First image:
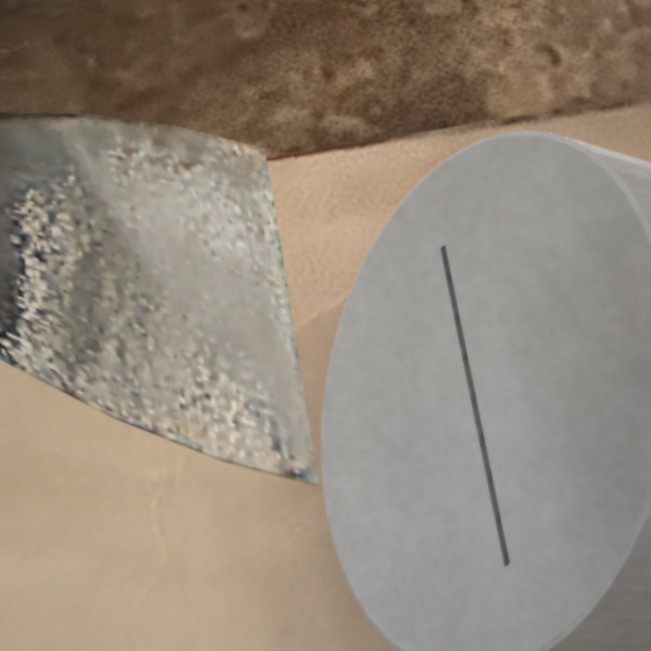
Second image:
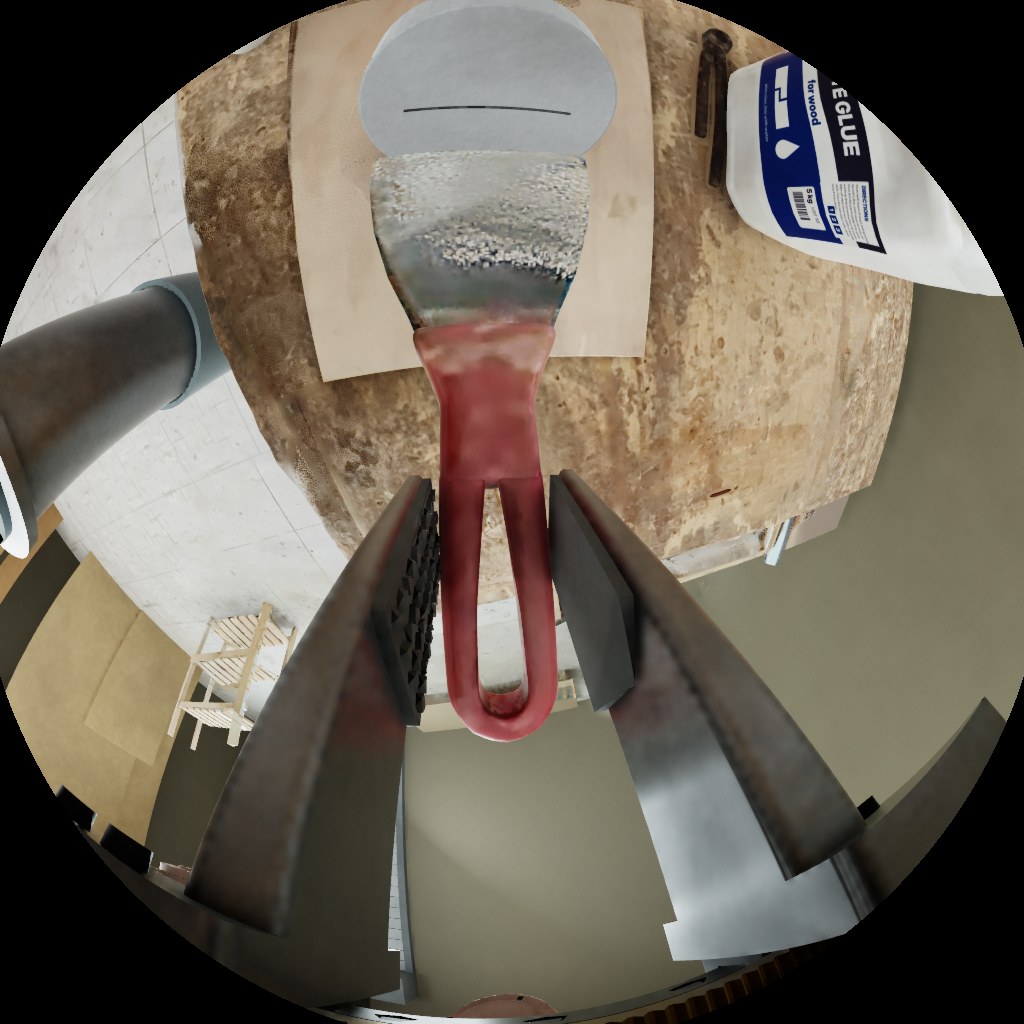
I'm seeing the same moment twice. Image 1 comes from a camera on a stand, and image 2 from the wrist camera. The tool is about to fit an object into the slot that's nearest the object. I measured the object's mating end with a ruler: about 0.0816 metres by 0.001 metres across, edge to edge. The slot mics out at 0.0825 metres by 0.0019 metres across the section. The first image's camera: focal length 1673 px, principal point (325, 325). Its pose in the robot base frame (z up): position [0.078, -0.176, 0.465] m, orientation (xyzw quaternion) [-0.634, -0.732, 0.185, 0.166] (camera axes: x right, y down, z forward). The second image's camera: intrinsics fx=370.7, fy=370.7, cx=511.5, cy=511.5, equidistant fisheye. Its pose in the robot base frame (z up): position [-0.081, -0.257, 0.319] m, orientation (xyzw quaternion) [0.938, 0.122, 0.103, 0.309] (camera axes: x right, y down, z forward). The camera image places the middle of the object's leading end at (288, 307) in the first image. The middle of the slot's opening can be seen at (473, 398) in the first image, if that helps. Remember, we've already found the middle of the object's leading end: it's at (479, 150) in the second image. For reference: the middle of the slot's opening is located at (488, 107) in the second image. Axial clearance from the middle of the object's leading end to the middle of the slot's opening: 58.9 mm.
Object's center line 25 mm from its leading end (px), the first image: (189, 281)
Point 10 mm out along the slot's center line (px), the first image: (439, 391)
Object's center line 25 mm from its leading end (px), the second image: (480, 186)
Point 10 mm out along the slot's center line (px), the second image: (488, 116)
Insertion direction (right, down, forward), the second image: [-0.05, -1.00, -0.07]
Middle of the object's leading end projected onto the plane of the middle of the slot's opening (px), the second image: (479, 86)
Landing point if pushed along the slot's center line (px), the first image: (505, 351)

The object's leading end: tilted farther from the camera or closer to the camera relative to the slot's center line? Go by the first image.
Farther

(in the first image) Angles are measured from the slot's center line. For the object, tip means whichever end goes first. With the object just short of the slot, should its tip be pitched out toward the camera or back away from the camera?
Out toward the camera

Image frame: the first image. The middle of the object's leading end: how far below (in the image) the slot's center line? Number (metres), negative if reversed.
-0.012

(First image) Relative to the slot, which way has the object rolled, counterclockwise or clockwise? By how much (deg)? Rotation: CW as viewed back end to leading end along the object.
1° counterclockwise

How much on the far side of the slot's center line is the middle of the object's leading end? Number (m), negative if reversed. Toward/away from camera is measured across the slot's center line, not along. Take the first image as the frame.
-0.009

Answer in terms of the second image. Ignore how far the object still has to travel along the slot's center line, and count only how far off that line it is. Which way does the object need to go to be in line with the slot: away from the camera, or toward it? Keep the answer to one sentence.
It needs to go away from the camera.

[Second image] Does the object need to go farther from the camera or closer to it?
Farther from the camera, by 14 mm.
